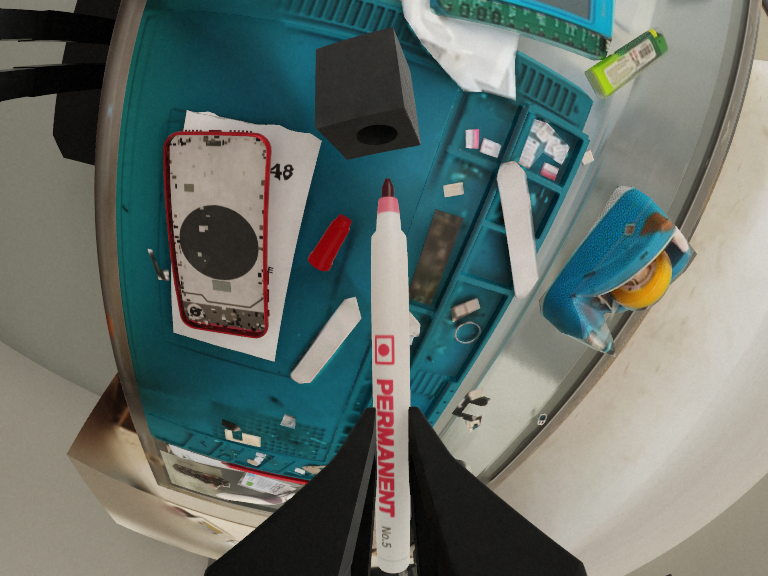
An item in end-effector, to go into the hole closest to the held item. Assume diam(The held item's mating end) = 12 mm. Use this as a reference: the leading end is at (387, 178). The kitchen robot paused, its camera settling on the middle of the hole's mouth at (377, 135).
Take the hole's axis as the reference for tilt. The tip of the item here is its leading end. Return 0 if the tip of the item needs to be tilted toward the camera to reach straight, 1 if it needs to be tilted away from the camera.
0

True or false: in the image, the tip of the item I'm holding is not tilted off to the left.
True

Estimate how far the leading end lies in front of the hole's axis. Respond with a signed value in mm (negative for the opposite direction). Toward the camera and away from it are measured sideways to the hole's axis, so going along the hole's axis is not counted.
4.4

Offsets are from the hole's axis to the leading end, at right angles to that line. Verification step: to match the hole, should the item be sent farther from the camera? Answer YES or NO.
YES
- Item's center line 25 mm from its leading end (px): (389, 246)
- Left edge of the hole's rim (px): (356, 137)
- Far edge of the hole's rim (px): (378, 144)
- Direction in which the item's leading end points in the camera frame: [-0.02, -0.99, 0.11]
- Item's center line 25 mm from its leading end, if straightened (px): (393, 246)
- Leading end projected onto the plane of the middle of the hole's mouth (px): (383, 129)
